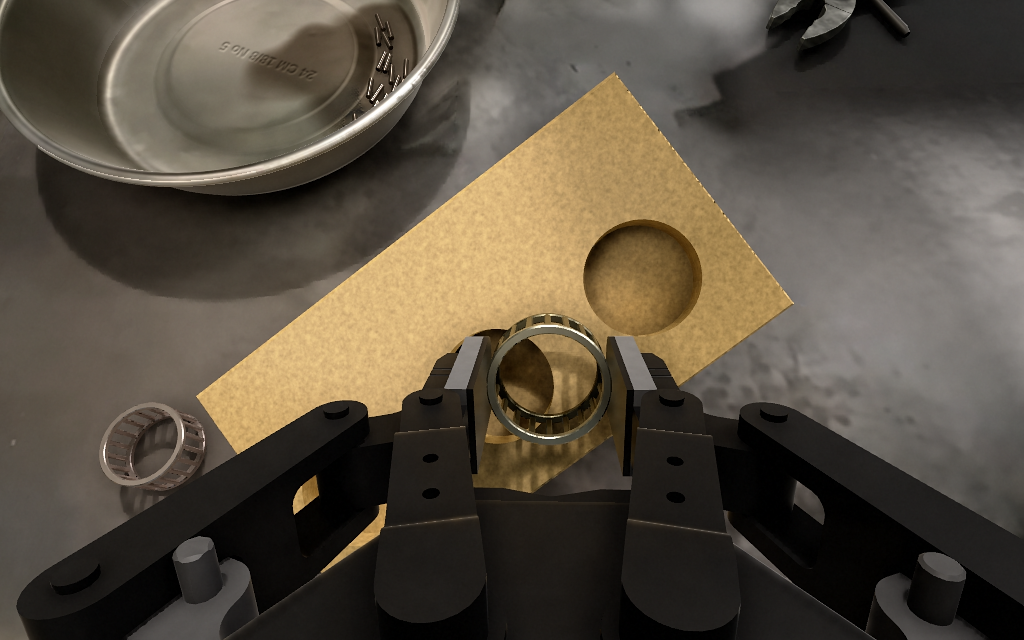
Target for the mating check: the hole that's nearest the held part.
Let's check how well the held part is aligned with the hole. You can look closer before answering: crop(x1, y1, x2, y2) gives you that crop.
crop(370, 190, 790, 610)
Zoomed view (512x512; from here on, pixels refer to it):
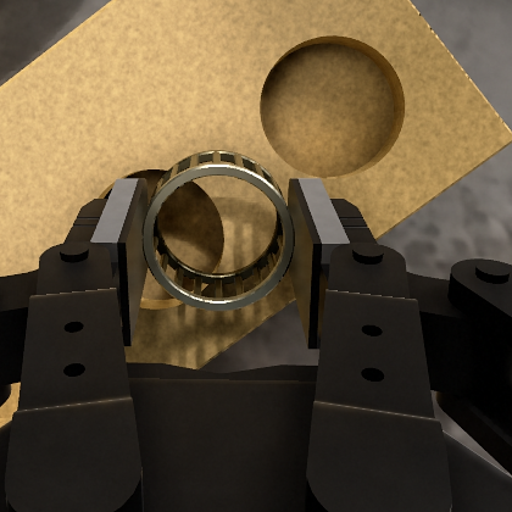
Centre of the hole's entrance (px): [154, 239]
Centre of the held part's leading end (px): [217, 217]
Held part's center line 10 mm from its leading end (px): [217, 229]
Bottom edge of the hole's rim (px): [154, 309]
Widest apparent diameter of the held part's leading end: 137 px
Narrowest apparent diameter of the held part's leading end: 131 px
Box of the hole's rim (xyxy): [85, 169, 223, 308]
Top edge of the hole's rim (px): [154, 169]
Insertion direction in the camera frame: [0.08, 0.00, 1.00]
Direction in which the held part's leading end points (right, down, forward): [0.06, -0.19, 0.98]
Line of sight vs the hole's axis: 9 deg
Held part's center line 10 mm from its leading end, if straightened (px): [216, 221]
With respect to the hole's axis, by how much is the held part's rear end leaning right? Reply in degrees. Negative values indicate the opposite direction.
1
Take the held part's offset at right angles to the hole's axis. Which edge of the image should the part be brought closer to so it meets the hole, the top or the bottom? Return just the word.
bottom
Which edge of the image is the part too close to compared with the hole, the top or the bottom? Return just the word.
top
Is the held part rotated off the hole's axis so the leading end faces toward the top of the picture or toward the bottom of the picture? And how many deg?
11 deg up
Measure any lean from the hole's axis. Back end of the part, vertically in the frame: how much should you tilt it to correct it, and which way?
11°, up
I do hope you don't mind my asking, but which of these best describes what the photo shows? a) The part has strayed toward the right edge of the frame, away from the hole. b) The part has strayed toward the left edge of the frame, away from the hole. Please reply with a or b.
a
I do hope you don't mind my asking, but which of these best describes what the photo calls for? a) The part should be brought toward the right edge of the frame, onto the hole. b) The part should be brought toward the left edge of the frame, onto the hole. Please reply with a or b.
b
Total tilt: 11 deg
